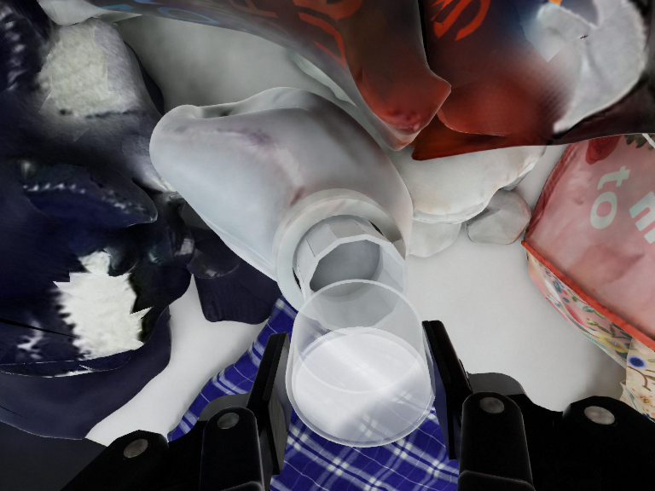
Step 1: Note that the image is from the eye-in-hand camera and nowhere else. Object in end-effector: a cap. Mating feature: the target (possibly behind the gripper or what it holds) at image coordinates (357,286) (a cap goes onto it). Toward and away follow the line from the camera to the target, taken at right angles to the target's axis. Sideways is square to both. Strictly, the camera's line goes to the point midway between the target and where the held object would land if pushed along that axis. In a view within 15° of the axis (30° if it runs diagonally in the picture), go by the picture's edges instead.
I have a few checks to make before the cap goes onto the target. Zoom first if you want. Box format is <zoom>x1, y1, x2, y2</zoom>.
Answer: <zoom>240, 200, 510, 470</zoom>
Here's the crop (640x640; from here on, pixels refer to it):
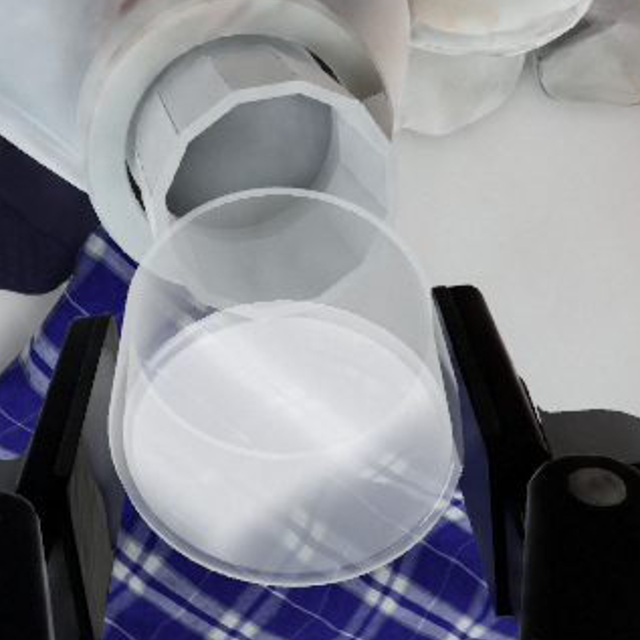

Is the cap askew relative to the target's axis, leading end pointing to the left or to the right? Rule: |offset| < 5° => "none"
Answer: right

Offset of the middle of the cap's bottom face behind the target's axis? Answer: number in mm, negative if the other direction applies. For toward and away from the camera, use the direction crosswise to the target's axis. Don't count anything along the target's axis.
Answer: 12
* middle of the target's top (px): (279, 204)
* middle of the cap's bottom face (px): (279, 330)
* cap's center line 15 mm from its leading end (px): (282, 393)
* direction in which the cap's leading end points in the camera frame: [0.05, -0.33, 0.94]
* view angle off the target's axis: 28°
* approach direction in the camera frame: [-0.18, -0.29, 0.94]
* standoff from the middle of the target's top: 12 mm
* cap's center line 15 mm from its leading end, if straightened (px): (308, 389)
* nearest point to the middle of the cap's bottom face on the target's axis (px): (300, 237)
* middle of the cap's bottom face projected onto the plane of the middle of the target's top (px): (260, 291)
